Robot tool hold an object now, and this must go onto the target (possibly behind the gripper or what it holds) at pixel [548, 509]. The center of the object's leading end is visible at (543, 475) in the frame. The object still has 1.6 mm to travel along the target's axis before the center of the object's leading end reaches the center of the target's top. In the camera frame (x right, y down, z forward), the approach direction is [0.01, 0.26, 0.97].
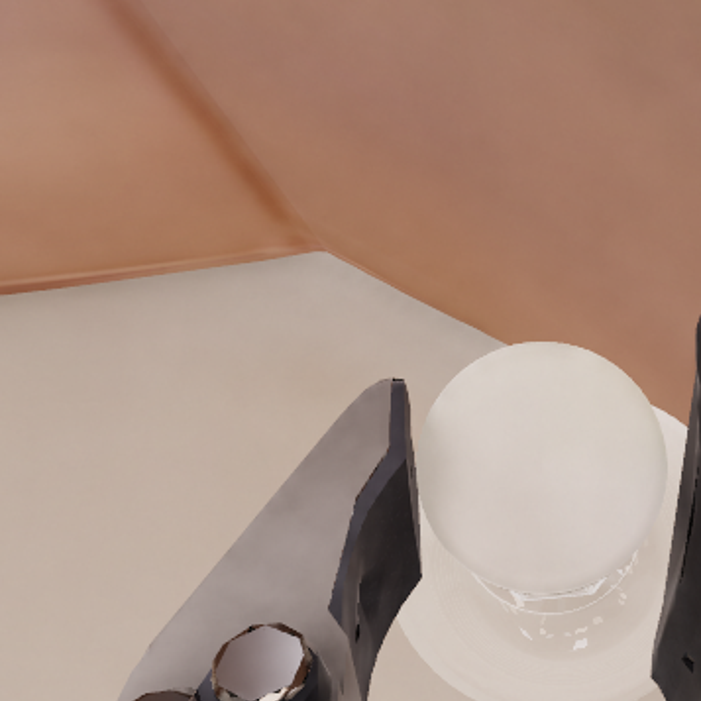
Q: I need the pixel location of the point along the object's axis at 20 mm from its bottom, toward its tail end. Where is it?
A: (540, 461)
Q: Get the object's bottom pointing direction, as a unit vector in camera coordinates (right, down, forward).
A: [0.01, 0.24, 0.97]
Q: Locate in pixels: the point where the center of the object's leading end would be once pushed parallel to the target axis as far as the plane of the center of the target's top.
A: (543, 477)
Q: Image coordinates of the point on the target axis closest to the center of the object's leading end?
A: (548, 508)
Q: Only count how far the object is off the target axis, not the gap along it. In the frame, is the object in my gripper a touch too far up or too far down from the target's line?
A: up
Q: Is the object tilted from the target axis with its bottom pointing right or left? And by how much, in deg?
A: 0°
